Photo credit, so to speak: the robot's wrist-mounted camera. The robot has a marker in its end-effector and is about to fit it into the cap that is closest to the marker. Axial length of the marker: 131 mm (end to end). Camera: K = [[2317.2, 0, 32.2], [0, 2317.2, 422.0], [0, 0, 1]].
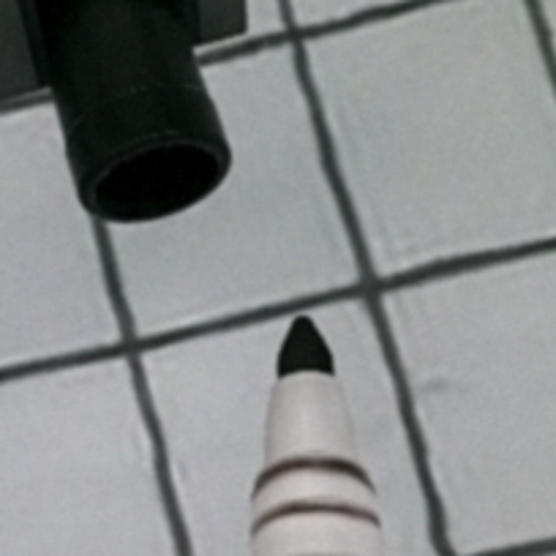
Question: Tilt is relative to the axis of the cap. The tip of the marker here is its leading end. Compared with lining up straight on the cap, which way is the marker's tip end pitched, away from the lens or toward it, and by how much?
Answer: Away from the lens, 8.9°

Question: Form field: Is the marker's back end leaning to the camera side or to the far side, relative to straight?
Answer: The back end leans 8.9° to the camera side.

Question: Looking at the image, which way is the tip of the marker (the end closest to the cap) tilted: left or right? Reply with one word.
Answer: right

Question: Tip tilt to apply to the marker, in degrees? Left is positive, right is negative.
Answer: +12.6°

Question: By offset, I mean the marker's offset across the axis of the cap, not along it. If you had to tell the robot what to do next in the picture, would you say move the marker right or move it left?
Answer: I'd say move it left.

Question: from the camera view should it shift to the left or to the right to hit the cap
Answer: to the left

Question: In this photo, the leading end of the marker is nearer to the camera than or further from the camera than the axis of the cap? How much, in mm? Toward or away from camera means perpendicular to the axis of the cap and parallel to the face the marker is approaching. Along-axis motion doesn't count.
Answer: nearer, 4 mm

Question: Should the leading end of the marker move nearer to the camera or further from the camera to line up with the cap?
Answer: further

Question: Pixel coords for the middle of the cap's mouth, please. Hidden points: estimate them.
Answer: [156, 181]

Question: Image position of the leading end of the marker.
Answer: [302, 318]

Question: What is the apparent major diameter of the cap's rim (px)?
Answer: 128 px

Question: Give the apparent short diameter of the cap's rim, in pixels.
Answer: 64 px

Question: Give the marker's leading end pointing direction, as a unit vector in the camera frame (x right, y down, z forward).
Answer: [0.01, -0.85, 0.52]

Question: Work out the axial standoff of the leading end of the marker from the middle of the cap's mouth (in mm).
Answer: 21 mm

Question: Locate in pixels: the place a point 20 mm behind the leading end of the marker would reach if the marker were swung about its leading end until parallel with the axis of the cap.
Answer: [365, 506]

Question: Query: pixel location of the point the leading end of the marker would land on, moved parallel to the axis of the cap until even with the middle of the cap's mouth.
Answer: [240, 134]
